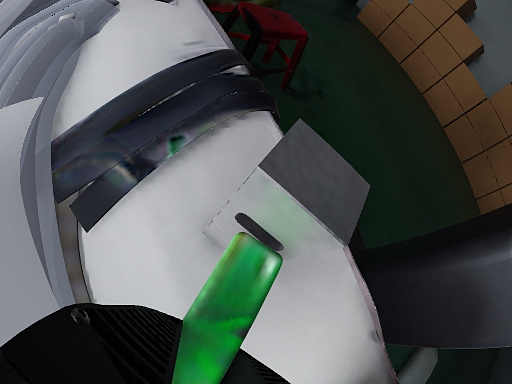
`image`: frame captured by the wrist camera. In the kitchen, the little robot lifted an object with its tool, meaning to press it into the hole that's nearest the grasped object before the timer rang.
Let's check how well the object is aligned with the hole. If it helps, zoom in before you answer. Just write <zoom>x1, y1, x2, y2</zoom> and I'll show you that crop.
<zoom>120, 104, 400, 384</zoom>
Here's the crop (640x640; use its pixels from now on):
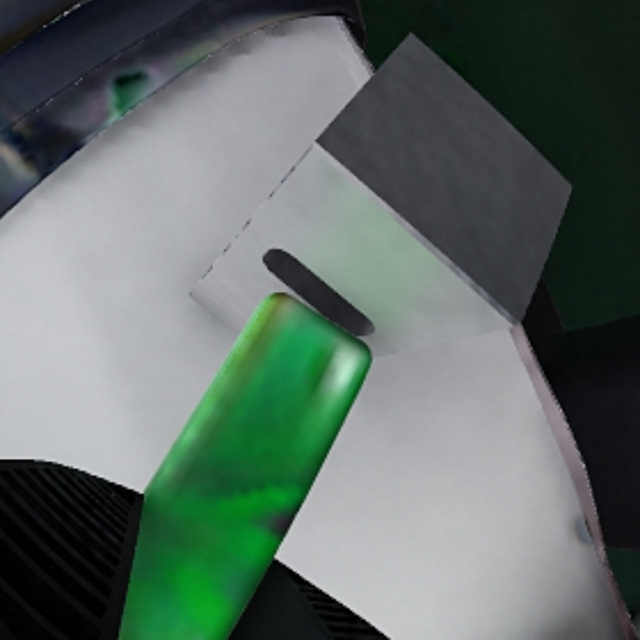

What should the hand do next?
Swing the object's tail end 5 degrees left and 3 degrees to the far side, pivoting on its leading end. Turn it 6 degrees clockwise, as seen from its tail end. Shift the object 3.4 mm left and 4.1 mm to the near side. Then push it straight in.

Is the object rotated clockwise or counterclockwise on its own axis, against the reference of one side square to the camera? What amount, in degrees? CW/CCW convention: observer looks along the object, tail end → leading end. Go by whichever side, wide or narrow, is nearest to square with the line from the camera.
clockwise, 9 degrees

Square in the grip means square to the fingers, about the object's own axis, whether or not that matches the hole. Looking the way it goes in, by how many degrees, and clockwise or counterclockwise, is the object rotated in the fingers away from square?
It's rotated 7° counterclockwise away from square.

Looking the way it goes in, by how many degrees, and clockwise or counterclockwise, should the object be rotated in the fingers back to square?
It should be rotated 7° clockwise back to square.

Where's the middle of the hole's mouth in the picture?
x=317, y=294

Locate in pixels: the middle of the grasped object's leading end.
x=321, y=321

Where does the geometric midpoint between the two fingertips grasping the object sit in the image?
x=165, y=589

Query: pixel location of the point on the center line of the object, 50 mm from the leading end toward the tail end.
x=178, y=565

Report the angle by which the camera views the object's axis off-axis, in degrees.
67 degrees

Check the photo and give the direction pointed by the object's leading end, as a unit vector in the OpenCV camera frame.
[0.45, -0.69, 0.56]

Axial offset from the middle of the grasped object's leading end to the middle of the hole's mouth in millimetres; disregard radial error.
2.2 mm

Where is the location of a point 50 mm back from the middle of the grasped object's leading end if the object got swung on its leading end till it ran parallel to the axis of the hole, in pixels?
x=156, y=547

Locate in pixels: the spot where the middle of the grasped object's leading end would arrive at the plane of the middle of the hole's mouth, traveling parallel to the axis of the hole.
x=328, y=312
